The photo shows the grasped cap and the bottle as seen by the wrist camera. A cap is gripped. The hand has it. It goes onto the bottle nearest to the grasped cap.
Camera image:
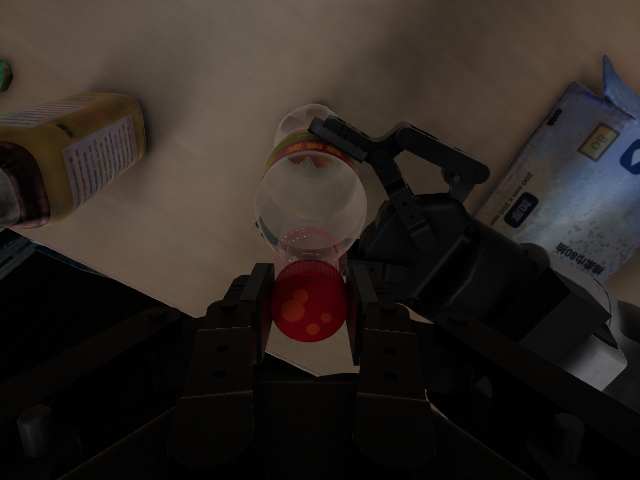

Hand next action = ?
Swing the cap's tail end 12° farther from the camera, pivoting on its leading end. Shift the cap 2.3 mm closer to the camera. Then slide it straight on.
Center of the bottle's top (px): (309, 278)
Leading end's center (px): (309, 292)
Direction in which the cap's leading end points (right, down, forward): [-0.02, -0.28, 0.96]
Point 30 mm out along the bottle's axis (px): (310, 326)
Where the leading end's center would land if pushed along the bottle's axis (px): (309, 283)
